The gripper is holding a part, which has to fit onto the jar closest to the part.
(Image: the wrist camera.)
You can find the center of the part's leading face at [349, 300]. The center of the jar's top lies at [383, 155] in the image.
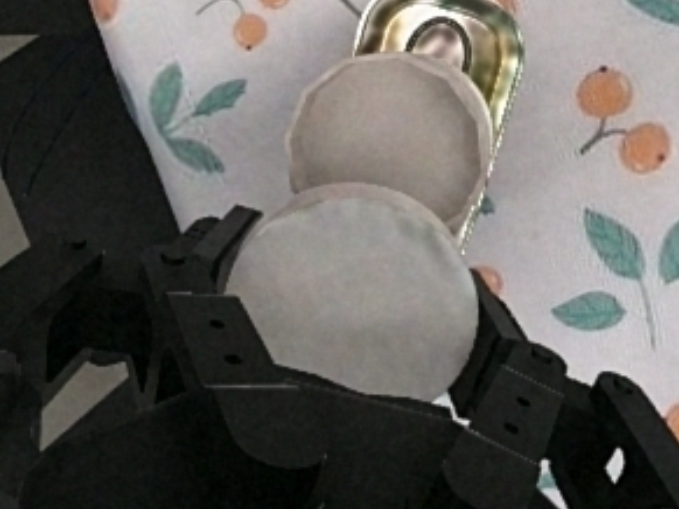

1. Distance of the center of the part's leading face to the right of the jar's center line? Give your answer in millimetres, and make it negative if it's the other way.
-4.0

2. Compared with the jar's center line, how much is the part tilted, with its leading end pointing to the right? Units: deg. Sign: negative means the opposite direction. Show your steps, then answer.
Leading end at [349, 300]
10 mm back along its center line: [350, 319]
If it were straight, that would be at [339, 316]
The difference has a component of 11.2 px to the right
At about 4.6 px/mm, that's 11.2 / 4.6 = 2.4 mm
Its back end leans asin(2.4 / 10) = 14° that way, so its leading end points to the left
Answer: -14

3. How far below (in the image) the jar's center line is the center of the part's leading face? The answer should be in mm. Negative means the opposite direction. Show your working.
Leading end at [349, 300], jar at [383, 155]
Gap along the axis ≈ 14.2 mm
Pushed straight on, it lands at [362, 281]
Its miss has a component of 127.3 px toward the bottom of the picture
Scale that way ≈ 4.08 px/mm
Offset = 127.3 / 4.08 = 31.2 mm
Answer: 31.2

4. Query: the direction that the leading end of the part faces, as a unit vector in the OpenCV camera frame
[0.07, -0.38, 0.92]

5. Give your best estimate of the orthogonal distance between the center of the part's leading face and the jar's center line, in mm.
31.5 mm
